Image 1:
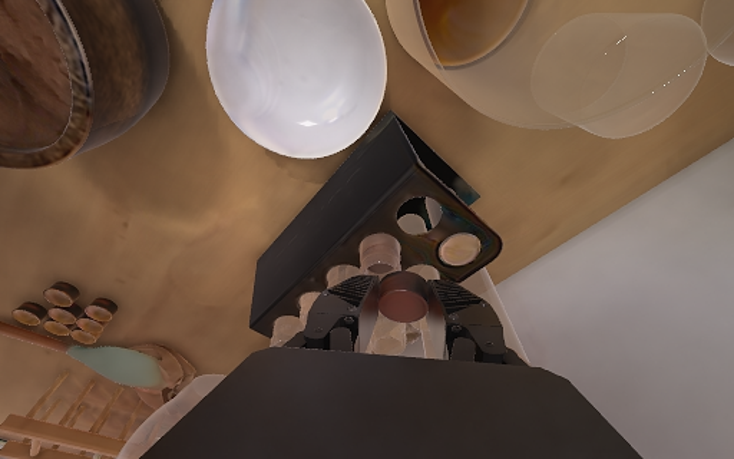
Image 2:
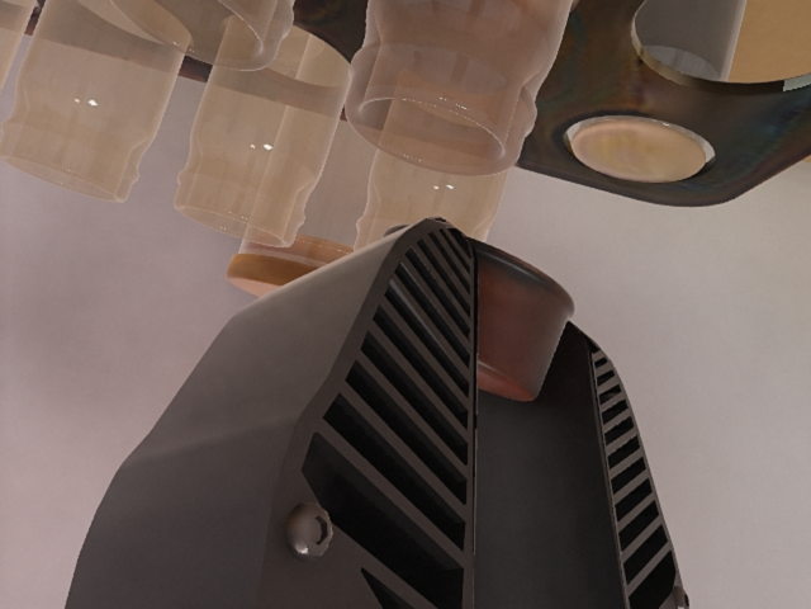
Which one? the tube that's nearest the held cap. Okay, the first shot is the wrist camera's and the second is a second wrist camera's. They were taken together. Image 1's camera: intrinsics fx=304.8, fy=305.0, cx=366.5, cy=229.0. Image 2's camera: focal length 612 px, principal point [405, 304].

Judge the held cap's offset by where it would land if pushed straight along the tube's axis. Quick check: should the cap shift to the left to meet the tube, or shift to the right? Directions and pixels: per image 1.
It should shift to the left.
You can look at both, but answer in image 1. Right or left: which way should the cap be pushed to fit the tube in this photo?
It should be pushed to the left.
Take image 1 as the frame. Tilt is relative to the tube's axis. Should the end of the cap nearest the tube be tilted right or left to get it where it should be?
left
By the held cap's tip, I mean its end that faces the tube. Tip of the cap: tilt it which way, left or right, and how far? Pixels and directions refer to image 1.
7.6° to the left
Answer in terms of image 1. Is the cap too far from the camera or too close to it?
Too close to the camera, by 2.6 mm.
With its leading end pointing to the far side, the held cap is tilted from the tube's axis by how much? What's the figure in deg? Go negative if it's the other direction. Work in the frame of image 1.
-2.1
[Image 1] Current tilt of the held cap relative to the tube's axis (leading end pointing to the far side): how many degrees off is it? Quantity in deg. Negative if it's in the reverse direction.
-2.1
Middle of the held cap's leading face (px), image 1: [403, 288]
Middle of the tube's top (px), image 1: [380, 276]
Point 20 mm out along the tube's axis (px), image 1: [381, 298]
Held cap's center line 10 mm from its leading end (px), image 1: [403, 301]
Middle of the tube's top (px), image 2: [429, 141]
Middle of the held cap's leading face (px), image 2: [477, 272]
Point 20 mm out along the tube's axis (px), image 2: [389, 273]
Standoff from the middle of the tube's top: 15.1 mm
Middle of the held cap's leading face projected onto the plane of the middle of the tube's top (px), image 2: [503, 180]
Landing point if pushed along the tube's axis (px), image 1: [401, 271]
